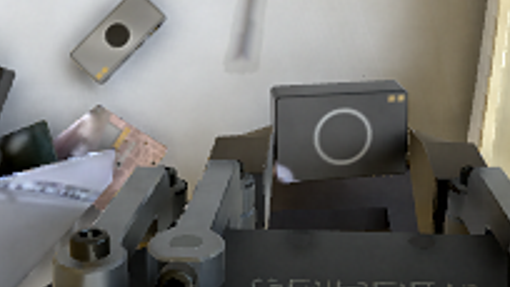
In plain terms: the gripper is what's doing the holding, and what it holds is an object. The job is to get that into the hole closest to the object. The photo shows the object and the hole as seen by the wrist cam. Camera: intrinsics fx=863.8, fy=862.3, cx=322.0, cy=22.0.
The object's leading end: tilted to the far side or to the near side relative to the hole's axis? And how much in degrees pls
4.4° to the near side

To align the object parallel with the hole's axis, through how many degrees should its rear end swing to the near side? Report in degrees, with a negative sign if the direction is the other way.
4.4

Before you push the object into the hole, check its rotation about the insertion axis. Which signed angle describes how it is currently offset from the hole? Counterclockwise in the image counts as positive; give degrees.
+10.4°

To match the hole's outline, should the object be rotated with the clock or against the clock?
with

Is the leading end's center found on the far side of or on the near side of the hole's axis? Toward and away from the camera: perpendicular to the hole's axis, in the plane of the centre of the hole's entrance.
Far side

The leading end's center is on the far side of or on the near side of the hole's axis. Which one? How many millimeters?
6.5 mm to the far side

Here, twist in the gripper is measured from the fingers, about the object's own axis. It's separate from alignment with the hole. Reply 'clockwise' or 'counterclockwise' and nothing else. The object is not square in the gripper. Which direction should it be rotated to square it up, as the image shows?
clockwise

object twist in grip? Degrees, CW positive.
-10.7°
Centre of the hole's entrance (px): (320, 219)
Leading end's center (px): (338, 172)
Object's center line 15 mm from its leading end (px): (338, 119)
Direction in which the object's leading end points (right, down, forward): [0.00, 0.98, 0.20]
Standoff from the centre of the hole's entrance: 10.8 mm
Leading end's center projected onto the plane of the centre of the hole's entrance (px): (339, 207)
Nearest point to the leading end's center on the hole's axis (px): (319, 183)
